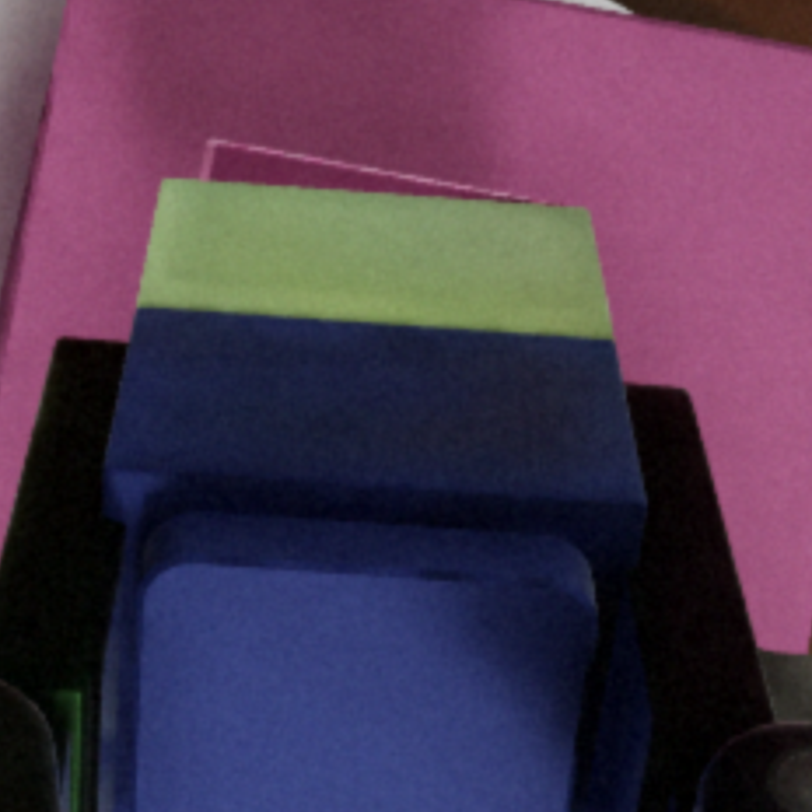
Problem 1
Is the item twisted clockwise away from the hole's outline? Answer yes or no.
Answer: No
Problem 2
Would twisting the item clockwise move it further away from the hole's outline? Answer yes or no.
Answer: No
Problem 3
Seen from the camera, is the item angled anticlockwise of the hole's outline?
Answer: Yes
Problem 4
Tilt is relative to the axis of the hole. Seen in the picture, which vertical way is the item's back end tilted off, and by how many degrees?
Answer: Down, 26°
